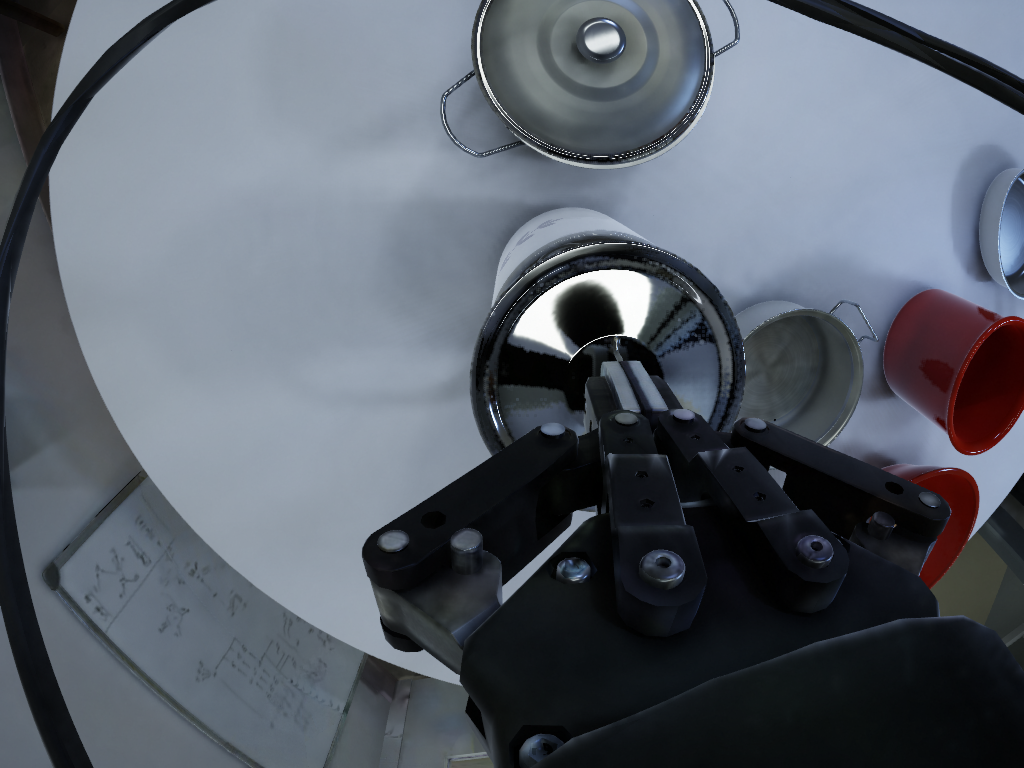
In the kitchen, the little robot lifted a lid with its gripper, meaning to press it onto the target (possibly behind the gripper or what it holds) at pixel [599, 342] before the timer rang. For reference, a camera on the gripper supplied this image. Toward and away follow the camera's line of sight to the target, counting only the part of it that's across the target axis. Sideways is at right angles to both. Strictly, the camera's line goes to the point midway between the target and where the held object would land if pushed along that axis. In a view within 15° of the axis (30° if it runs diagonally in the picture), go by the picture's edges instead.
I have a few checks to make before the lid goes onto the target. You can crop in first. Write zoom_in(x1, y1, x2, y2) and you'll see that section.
zoom_in(420, 170, 830, 580)
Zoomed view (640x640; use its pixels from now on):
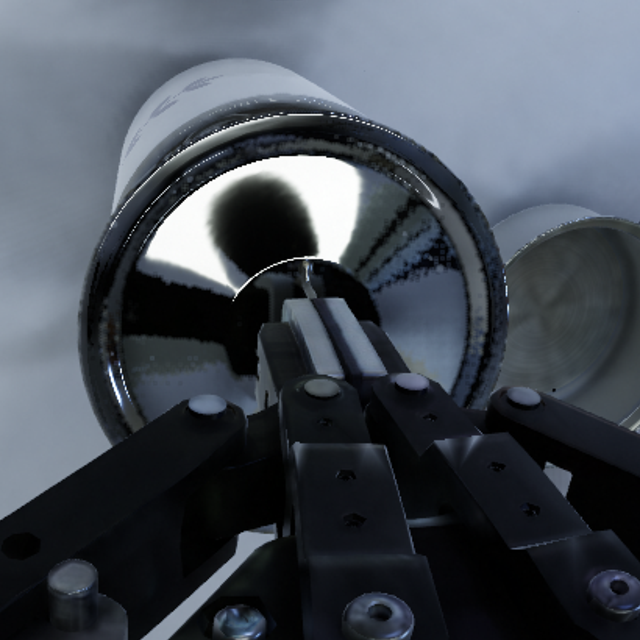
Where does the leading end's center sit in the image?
(301,334)
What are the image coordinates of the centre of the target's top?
(280,268)
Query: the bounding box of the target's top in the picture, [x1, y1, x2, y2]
[106, 94, 445, 419]
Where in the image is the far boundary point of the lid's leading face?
(364,486)
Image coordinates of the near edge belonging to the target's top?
(209,109)
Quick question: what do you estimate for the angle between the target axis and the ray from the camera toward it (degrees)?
22
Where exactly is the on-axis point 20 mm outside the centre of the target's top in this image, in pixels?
(294,301)
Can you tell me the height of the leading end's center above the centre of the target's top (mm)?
11.7
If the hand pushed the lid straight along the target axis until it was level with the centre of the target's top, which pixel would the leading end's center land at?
(292,314)
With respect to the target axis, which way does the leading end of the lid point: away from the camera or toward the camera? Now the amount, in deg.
8 degrees away
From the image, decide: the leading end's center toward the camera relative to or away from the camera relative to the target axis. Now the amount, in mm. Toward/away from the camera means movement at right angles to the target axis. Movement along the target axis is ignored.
11.9 mm away
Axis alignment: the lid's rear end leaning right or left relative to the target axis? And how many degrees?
4 degrees right
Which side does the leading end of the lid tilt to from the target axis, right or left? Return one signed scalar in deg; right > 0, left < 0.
-4
